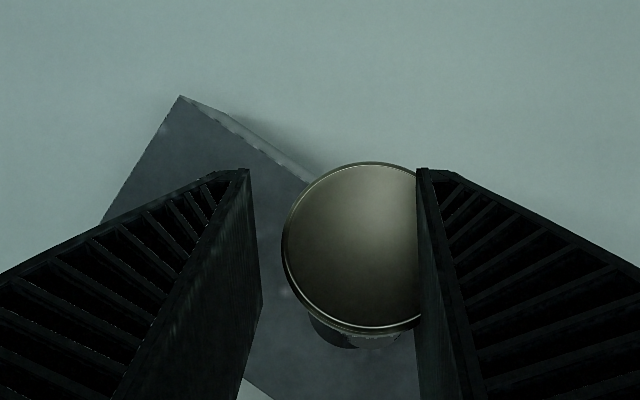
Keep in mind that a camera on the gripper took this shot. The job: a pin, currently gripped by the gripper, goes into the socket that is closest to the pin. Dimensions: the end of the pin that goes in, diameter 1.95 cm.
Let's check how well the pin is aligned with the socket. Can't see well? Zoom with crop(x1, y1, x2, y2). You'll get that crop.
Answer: crop(250, 160, 490, 400)
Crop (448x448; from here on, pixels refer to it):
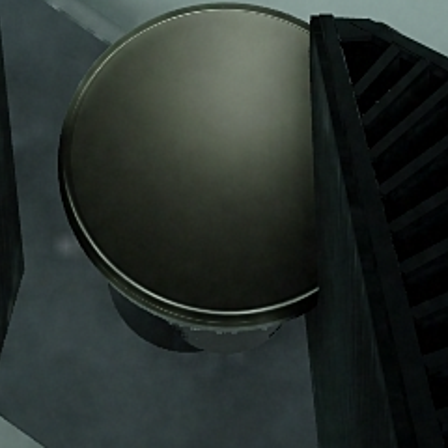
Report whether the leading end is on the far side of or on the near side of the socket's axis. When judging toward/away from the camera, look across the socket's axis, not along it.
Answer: near side
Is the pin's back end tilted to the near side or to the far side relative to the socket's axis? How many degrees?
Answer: 24.7 degrees to the near side
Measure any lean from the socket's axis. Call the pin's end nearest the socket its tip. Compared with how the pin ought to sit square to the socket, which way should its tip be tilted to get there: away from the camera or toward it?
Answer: Toward it
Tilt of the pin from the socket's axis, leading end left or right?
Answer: right
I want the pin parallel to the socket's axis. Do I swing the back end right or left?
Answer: right
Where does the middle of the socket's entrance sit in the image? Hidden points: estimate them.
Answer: x=185, y=275
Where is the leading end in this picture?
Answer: x=224, y=282
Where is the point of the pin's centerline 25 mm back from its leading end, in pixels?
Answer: x=224, y=248
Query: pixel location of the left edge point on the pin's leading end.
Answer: x=155, y=276
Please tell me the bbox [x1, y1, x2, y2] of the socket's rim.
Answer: [107, 198, 264, 352]
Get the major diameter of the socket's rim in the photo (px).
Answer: 158
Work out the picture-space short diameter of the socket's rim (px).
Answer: 153
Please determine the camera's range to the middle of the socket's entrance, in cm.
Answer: 14.4 cm
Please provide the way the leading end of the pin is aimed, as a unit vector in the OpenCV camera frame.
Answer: [0.09, 0.37, 0.93]
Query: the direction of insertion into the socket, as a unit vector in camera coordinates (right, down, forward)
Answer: [0.10, -0.06, 0.99]
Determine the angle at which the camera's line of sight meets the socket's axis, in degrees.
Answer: 15.6
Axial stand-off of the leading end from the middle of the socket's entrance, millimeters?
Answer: 9.1 mm
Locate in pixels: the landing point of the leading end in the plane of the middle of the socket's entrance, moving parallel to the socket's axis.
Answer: x=223, y=265
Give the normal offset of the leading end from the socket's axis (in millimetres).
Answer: 6.0
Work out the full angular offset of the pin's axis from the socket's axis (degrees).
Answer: 24.8
